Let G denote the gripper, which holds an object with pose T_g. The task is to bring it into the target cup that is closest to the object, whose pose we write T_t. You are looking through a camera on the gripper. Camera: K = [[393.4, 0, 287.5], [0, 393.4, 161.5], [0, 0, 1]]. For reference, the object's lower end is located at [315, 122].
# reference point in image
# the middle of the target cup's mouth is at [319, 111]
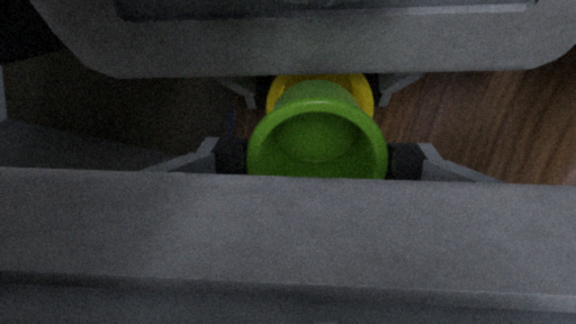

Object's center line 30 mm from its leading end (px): [316, 156]
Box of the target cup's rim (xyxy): [276, 66, 363, 151]
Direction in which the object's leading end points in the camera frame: [0.06, -0.50, 0.86]
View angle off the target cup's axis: 17°
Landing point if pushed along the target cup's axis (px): [314, 104]
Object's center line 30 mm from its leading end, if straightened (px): [317, 148]

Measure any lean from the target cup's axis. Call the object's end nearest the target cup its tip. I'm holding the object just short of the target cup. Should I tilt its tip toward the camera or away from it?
Away from the camera.

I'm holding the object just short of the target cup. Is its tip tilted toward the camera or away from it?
Toward the camera.

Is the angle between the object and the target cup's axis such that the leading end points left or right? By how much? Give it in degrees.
Right, 1°

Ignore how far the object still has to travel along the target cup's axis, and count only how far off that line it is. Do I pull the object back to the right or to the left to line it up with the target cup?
right

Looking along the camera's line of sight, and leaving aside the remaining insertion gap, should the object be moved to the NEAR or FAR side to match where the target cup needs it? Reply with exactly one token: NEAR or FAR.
FAR
